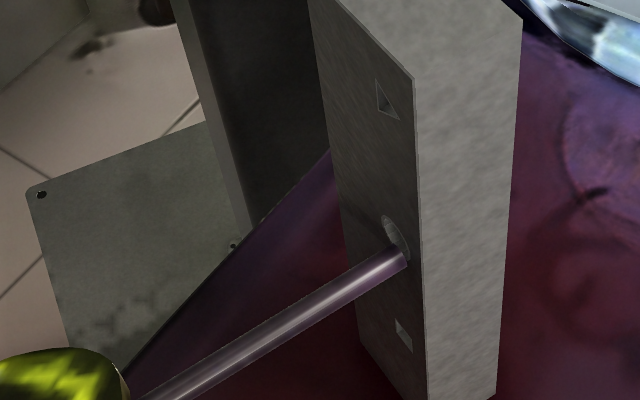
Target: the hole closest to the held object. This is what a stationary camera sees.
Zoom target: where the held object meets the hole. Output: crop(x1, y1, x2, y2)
crop(320, 220, 470, 370)
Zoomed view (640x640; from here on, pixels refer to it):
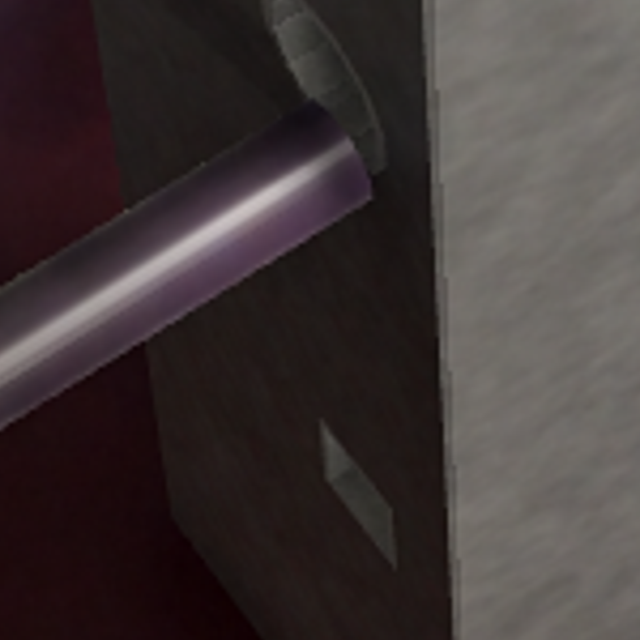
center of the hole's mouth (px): [323, 76]
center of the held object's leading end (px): [339, 148]
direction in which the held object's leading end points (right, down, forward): [0.82, -0.52, 0.23]
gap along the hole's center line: 1 mm
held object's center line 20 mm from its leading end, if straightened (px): [84, 298]
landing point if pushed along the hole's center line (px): [353, 140]
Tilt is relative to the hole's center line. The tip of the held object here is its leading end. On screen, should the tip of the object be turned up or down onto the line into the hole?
down
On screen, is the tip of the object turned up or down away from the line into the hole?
up
